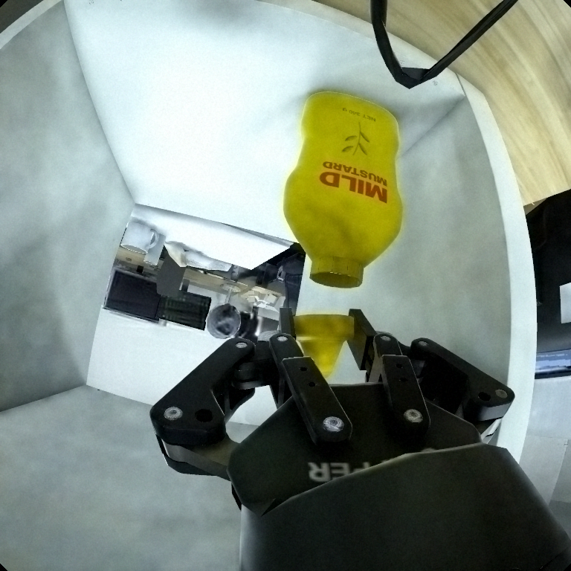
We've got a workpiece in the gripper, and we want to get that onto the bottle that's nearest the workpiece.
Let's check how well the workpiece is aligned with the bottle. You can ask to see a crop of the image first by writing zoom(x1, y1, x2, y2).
zoom(240, 180, 420, 360)
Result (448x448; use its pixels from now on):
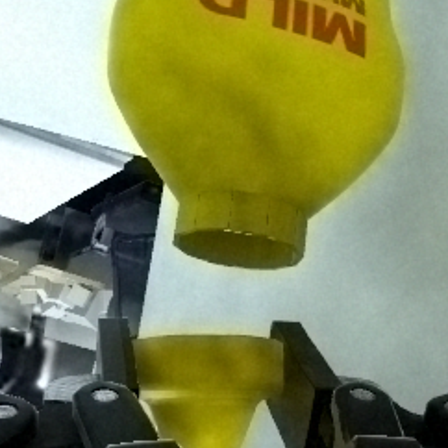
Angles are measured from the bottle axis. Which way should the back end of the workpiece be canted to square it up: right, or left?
It should be canted left.
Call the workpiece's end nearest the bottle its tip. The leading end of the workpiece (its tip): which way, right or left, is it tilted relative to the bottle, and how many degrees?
Left, 9°
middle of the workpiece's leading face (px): (203, 345)
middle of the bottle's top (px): (237, 250)
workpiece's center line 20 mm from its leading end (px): (202, 429)
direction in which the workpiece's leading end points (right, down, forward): [0.02, -0.97, 0.26]
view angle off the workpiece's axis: 82°
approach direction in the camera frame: [0.17, -0.95, 0.24]
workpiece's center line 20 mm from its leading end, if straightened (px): (189, 428)
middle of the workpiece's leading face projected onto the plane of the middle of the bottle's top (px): (217, 250)
